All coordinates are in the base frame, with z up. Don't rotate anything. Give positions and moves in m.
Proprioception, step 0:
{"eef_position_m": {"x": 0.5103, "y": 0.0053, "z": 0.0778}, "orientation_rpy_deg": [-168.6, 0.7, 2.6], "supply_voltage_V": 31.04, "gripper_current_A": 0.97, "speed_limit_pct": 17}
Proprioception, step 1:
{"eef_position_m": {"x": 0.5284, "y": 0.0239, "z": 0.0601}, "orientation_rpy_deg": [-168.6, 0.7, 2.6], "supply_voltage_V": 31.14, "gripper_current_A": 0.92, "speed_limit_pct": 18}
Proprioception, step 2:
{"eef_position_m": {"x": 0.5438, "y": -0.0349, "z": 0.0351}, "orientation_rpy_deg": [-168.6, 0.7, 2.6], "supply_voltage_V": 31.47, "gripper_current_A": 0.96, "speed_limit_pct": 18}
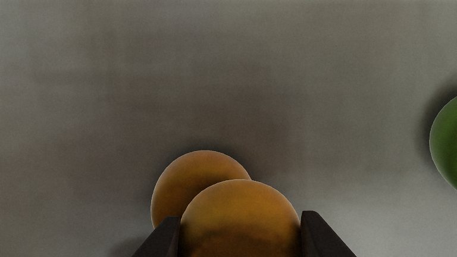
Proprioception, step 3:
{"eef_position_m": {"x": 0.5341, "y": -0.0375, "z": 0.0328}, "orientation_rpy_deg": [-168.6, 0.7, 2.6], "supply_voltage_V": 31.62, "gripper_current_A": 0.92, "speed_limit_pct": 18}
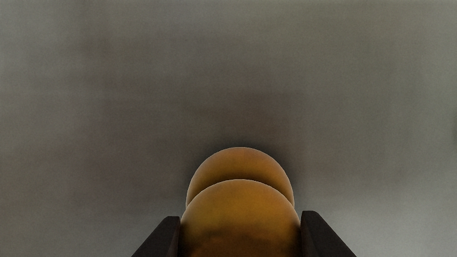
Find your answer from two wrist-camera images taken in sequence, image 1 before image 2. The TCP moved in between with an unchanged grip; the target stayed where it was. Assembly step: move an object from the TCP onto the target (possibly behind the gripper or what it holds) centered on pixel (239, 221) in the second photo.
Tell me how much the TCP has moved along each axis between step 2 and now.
{"x": -0.0097, "y": -0.0026, "z": -0.0023}
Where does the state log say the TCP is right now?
{"x": 0.5341, "y": -0.0375, "z": 0.0328}
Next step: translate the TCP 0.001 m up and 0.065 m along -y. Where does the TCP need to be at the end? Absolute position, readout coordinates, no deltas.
{"x": 0.5341, "y": -0.1025, "z": 0.0338}
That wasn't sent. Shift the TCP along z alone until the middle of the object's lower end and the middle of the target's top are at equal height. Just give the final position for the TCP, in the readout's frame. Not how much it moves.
{"x": 0.5341, "y": -0.0375, "z": 0.0277}
